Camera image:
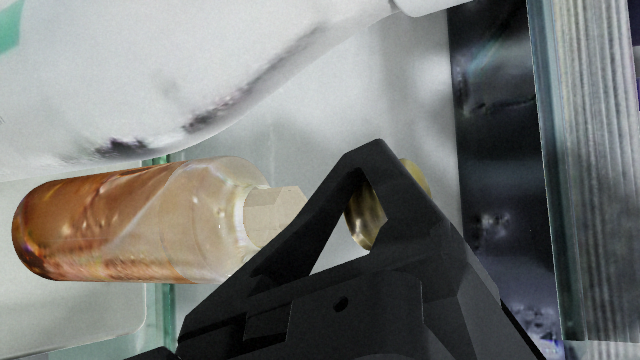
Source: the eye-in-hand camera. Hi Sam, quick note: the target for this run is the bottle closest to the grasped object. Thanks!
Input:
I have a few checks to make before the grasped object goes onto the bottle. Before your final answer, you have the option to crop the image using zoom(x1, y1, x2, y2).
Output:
zoom(250, 130, 410, 290)
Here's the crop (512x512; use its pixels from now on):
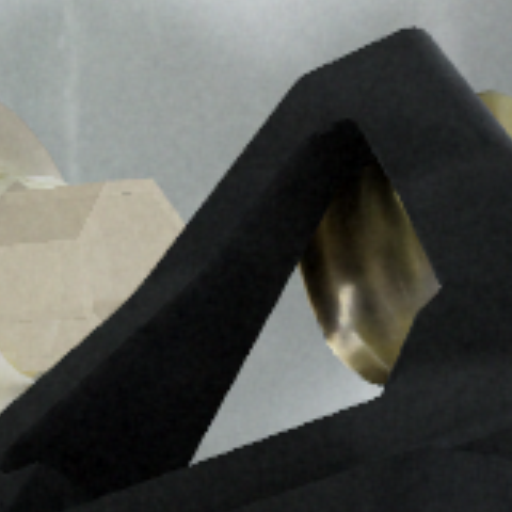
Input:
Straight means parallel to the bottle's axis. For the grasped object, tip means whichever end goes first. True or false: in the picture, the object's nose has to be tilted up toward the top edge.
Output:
True
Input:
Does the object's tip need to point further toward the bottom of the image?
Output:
No
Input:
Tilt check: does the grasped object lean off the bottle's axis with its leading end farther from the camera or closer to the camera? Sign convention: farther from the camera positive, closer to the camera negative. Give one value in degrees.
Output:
1
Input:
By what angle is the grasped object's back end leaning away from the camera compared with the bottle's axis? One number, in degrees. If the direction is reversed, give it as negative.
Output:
-1
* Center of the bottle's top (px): [138, 270]
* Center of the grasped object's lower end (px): [367, 254]
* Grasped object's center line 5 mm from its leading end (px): [411, 244]
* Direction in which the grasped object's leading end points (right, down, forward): [-0.80, 0.22, 0.55]
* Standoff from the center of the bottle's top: 27.8 mm
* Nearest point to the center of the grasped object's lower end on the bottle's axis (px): [364, 253]
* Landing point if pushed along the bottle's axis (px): [141, 271]
